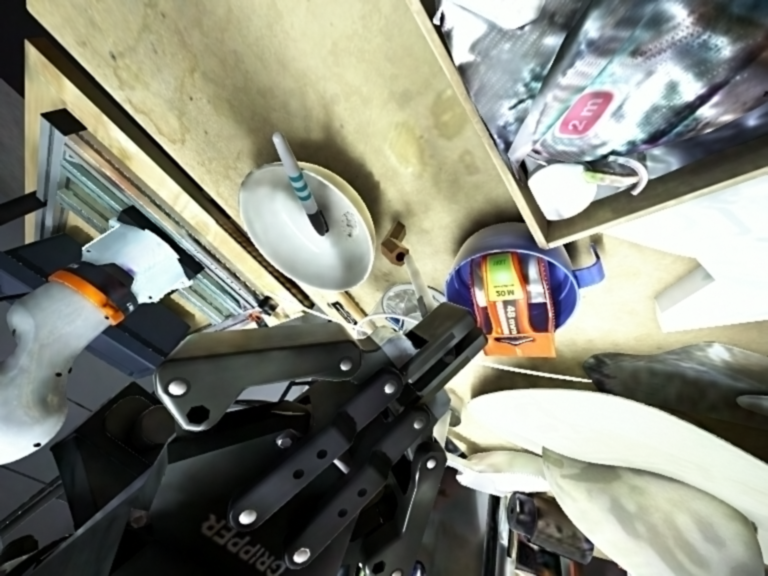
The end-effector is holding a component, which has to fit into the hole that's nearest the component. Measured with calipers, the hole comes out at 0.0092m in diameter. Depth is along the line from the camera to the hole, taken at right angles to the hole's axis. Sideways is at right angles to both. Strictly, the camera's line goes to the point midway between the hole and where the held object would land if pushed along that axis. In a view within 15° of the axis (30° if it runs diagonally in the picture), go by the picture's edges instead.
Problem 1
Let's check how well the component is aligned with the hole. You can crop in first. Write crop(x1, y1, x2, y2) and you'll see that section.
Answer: crop(370, 210, 470, 310)
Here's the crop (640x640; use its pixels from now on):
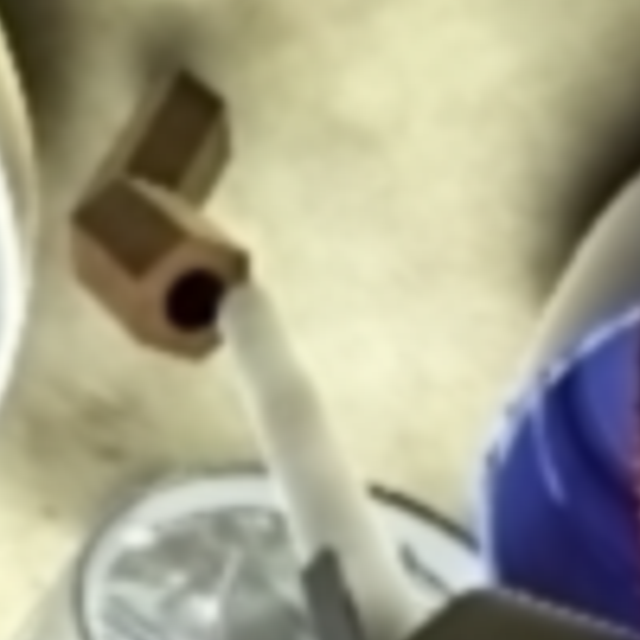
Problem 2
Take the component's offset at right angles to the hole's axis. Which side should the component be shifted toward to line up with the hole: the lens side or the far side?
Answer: the lens side
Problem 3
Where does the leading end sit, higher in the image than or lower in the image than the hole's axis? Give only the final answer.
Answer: Higher
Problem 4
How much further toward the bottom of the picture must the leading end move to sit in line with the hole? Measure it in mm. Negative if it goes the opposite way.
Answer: 3
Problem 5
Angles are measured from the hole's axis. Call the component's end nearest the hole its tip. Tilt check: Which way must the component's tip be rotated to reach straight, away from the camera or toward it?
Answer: The tip must be rotated 18° toward the camera.
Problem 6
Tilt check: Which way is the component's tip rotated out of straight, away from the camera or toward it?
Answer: The tip is rotated 18° away from the camera.
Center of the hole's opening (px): (195,300)
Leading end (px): (248,313)
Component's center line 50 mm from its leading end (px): (299,439)
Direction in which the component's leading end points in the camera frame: [-0.03, -0.37, 0.93]
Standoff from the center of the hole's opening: 9 mm
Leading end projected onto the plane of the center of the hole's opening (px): (221,290)
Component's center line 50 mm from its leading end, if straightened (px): (434,478)
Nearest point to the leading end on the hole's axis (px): (221,324)
